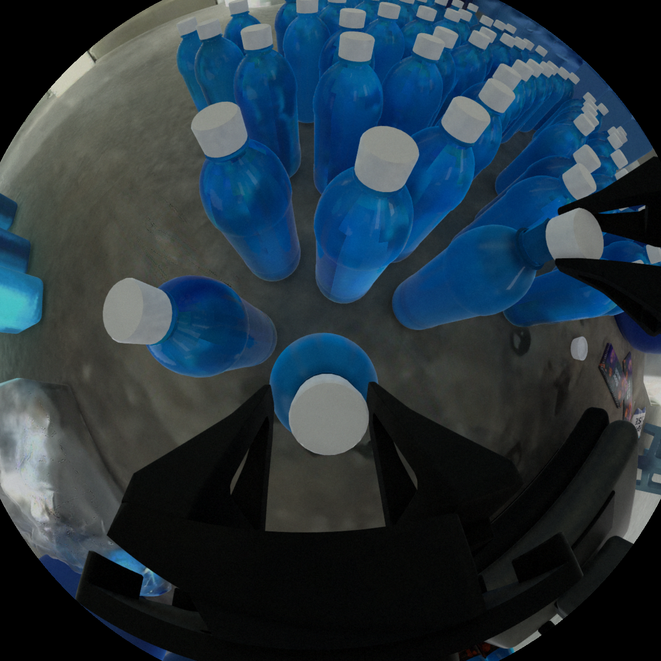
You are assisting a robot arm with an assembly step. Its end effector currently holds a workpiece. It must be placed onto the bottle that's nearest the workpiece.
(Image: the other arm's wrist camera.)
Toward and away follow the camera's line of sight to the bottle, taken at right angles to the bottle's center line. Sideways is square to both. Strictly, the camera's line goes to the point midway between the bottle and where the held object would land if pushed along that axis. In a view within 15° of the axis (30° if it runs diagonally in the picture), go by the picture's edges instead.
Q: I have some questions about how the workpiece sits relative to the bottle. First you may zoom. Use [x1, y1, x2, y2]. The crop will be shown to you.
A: [510, 200, 610, 300]
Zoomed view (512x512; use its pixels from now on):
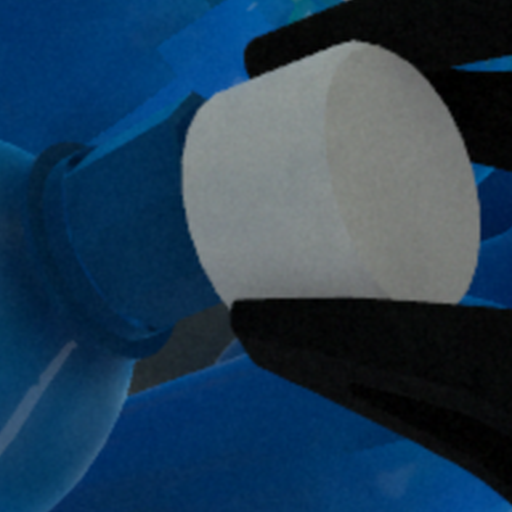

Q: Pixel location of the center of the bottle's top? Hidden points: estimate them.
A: (231, 185)

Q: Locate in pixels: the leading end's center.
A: (271, 214)

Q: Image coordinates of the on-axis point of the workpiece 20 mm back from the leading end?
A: (383, 185)

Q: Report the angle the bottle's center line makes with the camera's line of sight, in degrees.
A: 59°

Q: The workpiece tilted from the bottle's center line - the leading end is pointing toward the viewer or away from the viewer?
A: away

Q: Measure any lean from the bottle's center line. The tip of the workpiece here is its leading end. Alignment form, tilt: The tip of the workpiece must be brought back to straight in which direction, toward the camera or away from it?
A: The tip must be brought back 14° toward the camera.

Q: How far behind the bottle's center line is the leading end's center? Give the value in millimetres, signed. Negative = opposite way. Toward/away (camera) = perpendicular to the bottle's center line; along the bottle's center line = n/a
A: -5.4

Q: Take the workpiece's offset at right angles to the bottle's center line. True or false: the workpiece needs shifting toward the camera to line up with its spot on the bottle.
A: False

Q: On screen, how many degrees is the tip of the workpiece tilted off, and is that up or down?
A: 6°, up

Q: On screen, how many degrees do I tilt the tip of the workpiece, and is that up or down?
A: 6°, down
